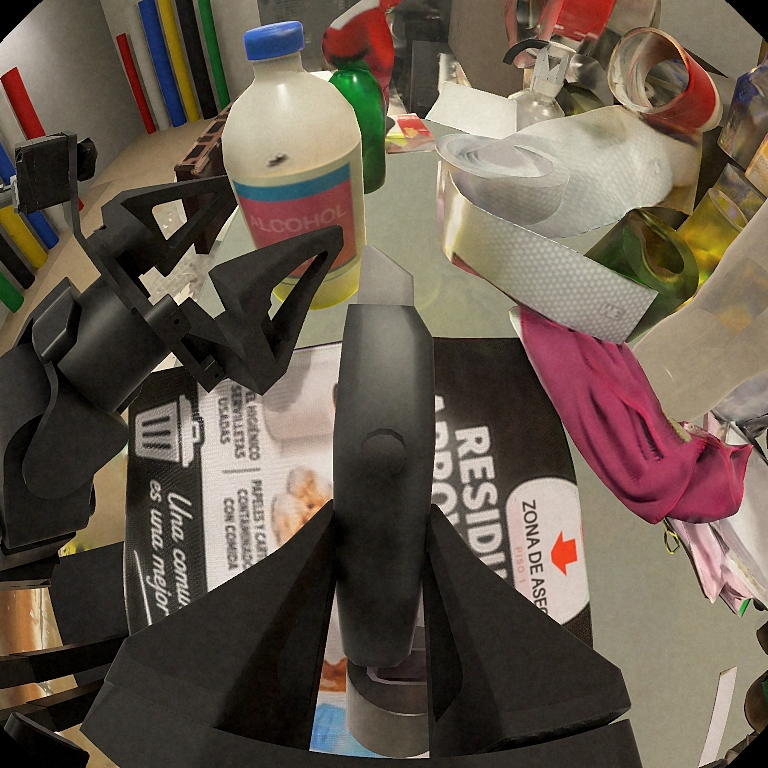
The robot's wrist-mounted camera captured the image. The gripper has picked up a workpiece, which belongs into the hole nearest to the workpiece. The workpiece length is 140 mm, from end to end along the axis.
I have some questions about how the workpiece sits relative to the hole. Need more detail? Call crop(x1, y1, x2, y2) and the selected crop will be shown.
crop(260, 400, 560, 700)
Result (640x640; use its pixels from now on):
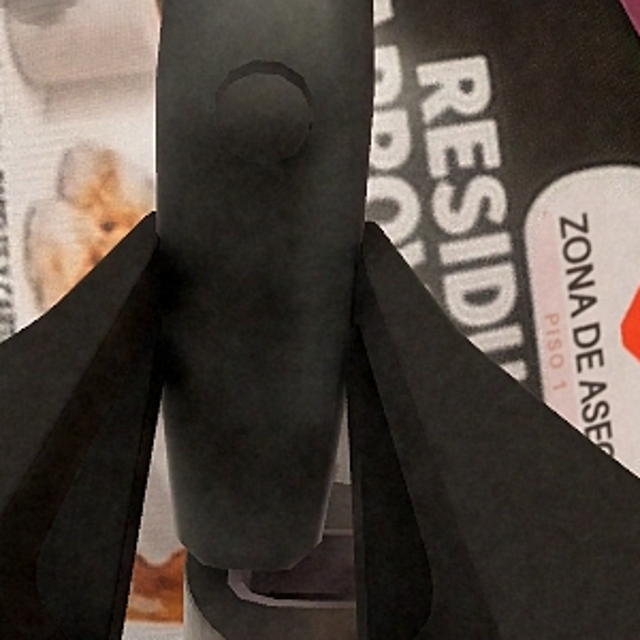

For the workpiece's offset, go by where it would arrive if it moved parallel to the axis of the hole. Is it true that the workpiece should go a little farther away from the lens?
No

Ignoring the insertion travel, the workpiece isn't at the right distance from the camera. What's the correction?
Bring it closer to the camera.

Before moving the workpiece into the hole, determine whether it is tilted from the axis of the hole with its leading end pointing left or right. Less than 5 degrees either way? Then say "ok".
ok
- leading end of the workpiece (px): (247, 550)
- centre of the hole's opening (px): (318, 566)
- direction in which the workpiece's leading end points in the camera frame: [-0.04, 0.99, 0.13]

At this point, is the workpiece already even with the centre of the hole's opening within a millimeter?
yes
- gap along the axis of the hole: 0.4 mm
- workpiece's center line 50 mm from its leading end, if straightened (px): (264, 342)
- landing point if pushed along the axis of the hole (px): (247, 551)
